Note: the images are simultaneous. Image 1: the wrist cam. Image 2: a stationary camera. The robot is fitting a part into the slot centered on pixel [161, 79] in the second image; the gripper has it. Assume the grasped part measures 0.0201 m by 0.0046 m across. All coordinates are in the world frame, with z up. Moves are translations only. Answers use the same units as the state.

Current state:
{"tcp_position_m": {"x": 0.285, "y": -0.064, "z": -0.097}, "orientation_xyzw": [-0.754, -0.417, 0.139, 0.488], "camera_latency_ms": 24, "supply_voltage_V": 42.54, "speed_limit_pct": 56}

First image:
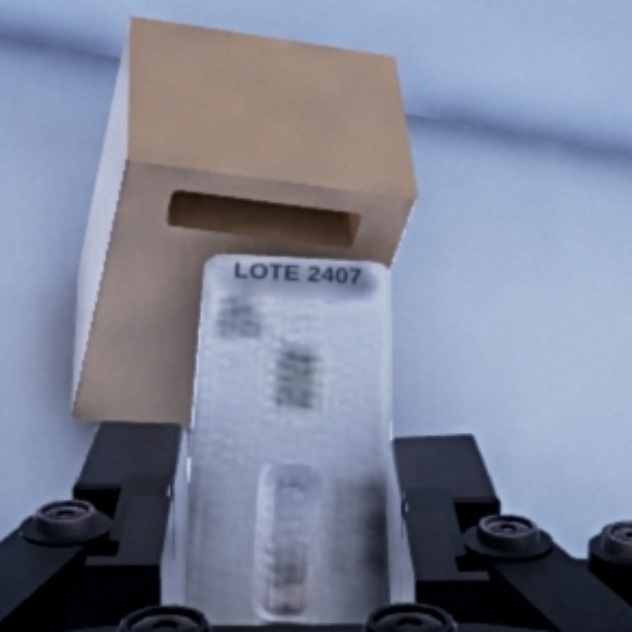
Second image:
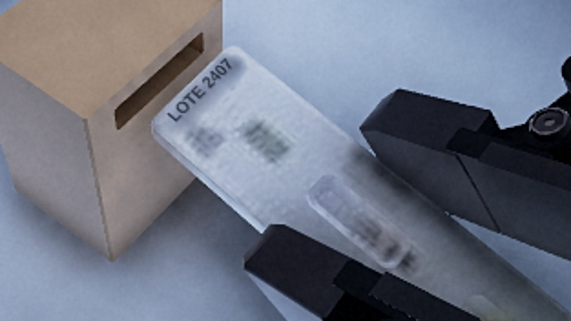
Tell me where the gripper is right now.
{"x": 0.285, "y": -0.064, "z": -0.097}
